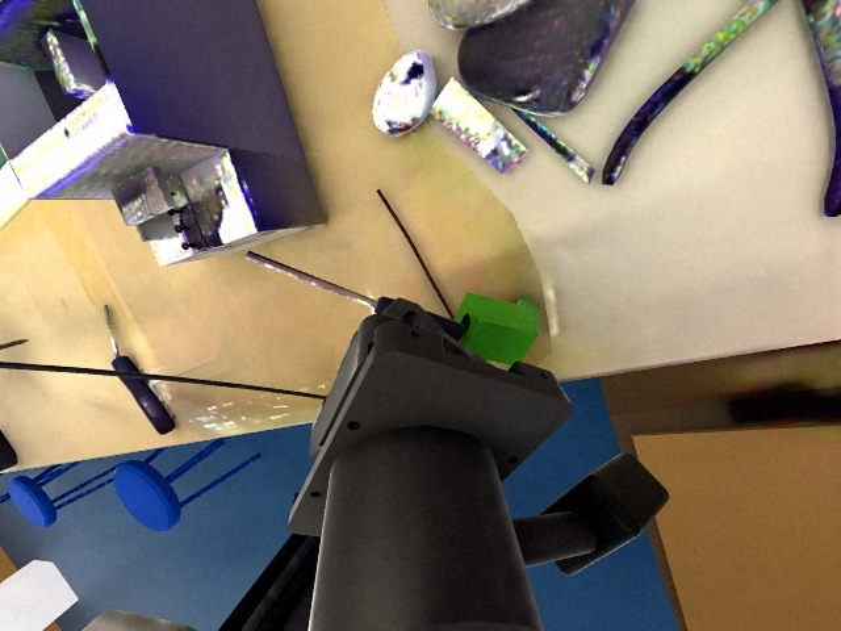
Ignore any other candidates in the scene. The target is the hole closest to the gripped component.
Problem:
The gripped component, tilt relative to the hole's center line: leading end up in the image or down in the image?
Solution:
Down
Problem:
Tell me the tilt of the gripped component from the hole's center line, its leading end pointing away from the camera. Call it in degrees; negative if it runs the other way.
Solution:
1
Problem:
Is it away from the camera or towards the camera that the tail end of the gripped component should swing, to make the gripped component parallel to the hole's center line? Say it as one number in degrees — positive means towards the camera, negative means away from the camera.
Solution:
-1
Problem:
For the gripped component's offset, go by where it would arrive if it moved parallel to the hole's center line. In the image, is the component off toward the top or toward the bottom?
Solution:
Bottom
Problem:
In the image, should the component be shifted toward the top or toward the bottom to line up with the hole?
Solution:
Toward the top
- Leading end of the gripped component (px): (460, 333)
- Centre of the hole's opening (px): (465, 324)
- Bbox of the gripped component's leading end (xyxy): [456, 325, 465, 342]
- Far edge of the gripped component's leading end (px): (457, 332)
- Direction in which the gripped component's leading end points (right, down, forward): [0.91, 0.33, 0.27]
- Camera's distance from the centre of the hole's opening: 21.3 cm
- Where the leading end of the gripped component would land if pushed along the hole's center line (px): (463, 334)
